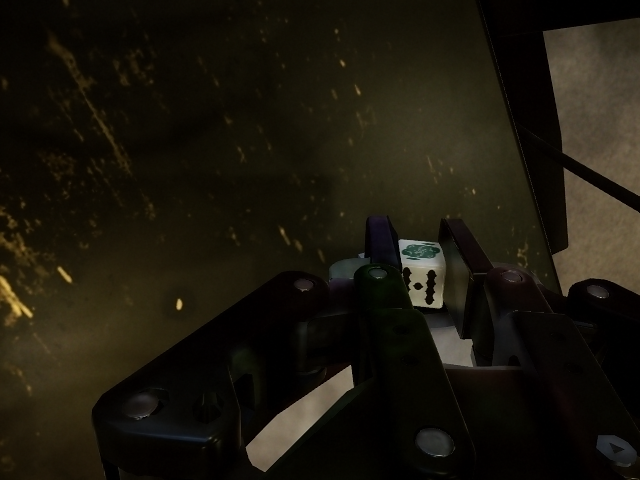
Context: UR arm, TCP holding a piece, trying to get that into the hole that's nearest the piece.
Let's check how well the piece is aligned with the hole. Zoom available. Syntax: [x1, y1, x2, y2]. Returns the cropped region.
[340, 250, 460, 370]
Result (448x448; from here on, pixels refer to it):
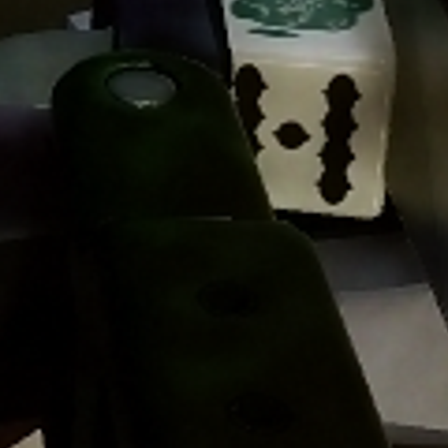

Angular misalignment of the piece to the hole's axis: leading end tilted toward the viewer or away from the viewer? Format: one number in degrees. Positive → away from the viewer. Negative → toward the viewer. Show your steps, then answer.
If it were straight, the piece would be seen about 68° from end-on
It's seen about 57° from end-on
Its back end leans 68 - 57 = 11° toward the viewer, so its leading end points away from the viewer
So: 11

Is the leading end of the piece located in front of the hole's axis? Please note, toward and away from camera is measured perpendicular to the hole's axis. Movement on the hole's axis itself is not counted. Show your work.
Leading end at [290, 164], hole at [286, 191]
Gap along the axis ≈ 4.6 mm
Pushed straight in, it lands at [287, 211]
Its miss has a component of 20.4 px toward the viewer
Scale that way ≈ 4.47 px/mm
Offset = 20.4 / 4.47 = 4.6 mm
So: Yes

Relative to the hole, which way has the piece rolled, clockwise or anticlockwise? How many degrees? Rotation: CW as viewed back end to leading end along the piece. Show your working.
Across its leading end, its midline runs from [199, 154] to [382, 174]
Matched to the hole, that would run from [205, 176] to [374, 152]
So it's rolled about 26° clockwise
So: 26° clockwise

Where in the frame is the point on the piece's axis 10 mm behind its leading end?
[299, 66]

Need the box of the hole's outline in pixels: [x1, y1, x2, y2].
[165, 148, 417, 239]

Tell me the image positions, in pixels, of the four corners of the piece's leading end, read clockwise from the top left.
[208, 107], [383, 126], [381, 226], [191, 204]

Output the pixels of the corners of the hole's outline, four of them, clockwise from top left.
[165, 163], [333, 148], [417, 221], [234, 239]

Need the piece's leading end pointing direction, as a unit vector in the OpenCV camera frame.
[0.01, 0.89, 0.46]

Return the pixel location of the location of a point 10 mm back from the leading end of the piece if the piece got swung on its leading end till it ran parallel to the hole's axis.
[297, 57]
